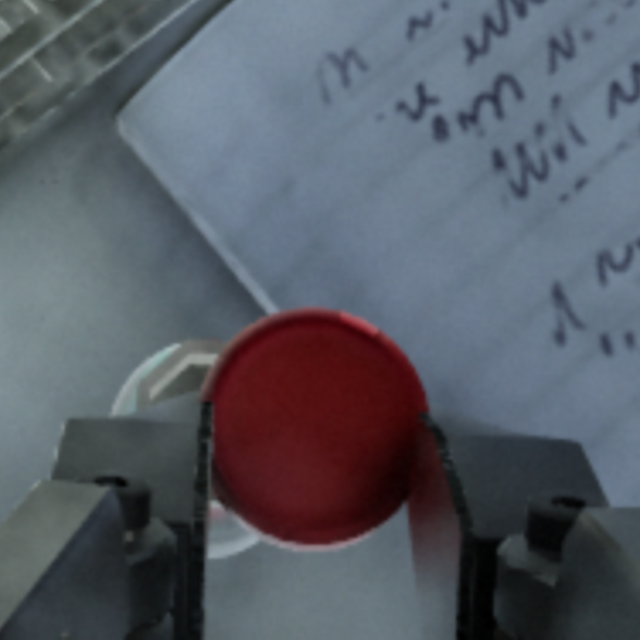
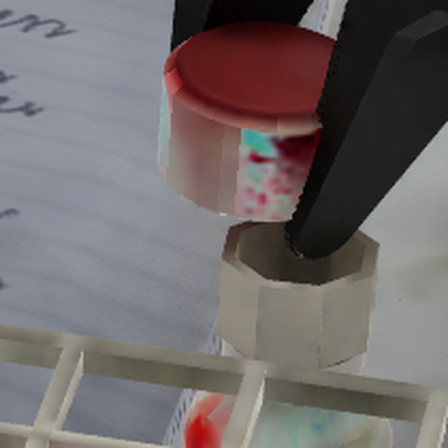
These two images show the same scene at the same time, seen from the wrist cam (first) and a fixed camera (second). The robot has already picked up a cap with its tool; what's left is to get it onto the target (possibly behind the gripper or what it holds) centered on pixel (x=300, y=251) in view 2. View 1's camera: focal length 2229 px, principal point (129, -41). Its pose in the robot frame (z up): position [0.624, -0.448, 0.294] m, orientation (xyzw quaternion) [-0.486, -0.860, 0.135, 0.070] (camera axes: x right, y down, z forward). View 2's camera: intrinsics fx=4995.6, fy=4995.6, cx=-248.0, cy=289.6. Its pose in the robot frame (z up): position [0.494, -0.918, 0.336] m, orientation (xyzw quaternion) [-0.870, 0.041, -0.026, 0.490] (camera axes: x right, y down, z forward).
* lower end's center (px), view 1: (309, 436)
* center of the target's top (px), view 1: (214, 419)
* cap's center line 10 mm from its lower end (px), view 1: (312, 427)
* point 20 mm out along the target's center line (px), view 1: (219, 398)
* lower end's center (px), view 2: (259, 169)
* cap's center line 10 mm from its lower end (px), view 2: (267, 92)
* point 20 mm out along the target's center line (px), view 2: (311, 91)
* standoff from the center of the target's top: 5.1 mm
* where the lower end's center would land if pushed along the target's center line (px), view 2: (257, 209)
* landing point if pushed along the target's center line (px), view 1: (306, 441)

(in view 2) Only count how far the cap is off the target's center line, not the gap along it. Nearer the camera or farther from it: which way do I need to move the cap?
Nearer the camera.

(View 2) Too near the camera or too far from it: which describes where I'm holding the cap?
Too far from it.

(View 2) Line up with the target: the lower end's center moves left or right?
right
